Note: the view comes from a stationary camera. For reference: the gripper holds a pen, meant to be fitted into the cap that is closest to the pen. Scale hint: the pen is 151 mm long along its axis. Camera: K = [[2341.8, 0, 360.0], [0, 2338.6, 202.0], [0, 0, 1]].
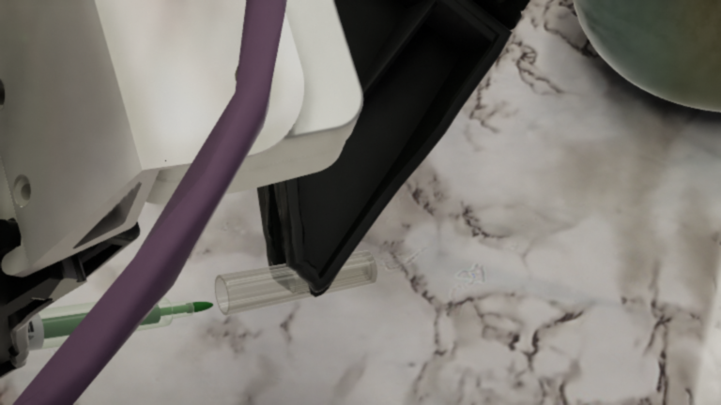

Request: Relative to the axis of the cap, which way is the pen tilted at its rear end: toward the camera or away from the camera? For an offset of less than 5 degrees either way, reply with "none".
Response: toward

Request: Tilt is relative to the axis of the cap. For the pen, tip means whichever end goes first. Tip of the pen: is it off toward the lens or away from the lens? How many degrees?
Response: Away from the lens, 8°

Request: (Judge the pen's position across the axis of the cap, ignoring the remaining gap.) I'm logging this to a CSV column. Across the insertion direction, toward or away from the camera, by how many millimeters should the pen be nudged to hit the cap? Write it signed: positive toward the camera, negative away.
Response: 7.8

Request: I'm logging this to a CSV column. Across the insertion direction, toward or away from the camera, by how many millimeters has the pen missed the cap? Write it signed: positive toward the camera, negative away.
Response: -7.8

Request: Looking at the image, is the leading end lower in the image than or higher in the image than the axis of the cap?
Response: lower

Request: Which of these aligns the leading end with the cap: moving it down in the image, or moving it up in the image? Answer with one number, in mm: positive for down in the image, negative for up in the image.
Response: -1.9

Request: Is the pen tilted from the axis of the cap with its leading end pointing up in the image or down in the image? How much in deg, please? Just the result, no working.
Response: down, 3 degrees

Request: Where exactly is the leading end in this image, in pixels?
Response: (213, 304)

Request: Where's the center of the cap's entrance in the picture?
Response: (222, 295)

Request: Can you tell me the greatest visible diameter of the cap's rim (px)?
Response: 34 px

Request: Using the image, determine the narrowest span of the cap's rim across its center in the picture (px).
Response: 11 px

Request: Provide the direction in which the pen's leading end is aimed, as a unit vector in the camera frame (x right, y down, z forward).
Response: [0.86, -0.11, 0.50]

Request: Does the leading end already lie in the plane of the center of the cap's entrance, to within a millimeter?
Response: yes

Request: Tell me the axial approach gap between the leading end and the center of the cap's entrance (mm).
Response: 0.2 mm

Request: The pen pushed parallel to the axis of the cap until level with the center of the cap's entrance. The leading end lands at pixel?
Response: (213, 304)
